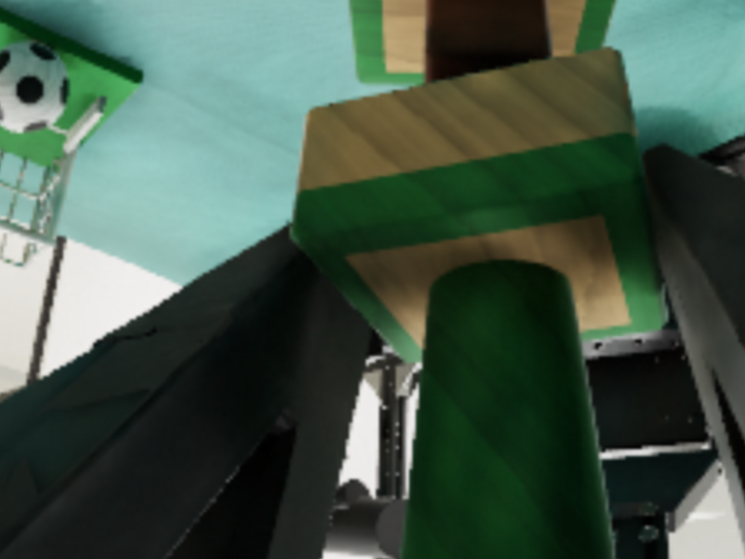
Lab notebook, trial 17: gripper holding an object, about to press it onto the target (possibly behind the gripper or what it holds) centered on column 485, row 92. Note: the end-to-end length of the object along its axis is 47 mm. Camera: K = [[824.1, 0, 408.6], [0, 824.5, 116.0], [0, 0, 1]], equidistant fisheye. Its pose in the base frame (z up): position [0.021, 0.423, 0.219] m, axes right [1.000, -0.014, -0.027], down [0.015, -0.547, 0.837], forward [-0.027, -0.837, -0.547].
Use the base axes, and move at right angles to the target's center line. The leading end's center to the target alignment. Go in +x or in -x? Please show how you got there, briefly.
Move right ≈ -0.8 mm, along [1.00, 0.09, 0.00]
Move away from the camera ≈ -4.3 mm, along [0.09, -1.00, 0.00]
x: -0.8 × 1.0 + -4.3 × 0.09 = -1.2 mm
So: -x
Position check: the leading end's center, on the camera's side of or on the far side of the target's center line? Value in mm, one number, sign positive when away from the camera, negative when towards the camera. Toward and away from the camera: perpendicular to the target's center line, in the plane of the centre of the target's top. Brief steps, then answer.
Leading end at x=495, y=163, target at x=485, y=92
Gap along the axis ≈ 6.4 mm
Pushed straight on, it lands at x=493, y=114
Its miss has a component of 21.6 px away from the camera
Scale that way ≈ 5.07 px/mm
Offset = 21.6 / 5.07 = 4.3 mm
So: 4.3
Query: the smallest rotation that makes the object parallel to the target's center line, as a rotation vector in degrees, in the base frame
[6, 0, 0]
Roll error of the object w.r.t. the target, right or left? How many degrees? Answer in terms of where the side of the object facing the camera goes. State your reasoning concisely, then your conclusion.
Across its leading end, its midline runs from x=360, y=187 to x=638, y=136
Matched to the target, that would run from x=349, y=161 to x=636, y=164
So it's rolled about 18° left
So: left, 18°
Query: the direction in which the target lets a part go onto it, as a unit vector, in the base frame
[0.00, 0.00, -1.00]
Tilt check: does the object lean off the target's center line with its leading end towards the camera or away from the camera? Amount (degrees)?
away, 6°
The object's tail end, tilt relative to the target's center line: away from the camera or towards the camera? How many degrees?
towards, 6°
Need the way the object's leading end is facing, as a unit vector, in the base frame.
[-0.01, -0.10, -1.00]
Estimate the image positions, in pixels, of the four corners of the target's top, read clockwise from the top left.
x=427, y=56, x=551, y=58, x=537, y=125, x=426, y=123
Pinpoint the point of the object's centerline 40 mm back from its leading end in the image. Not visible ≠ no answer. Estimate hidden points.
x=506, y=540
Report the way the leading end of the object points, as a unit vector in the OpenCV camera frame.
[0.02, -0.78, 0.63]
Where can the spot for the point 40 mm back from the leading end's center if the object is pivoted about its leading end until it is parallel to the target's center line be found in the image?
x=500, y=545
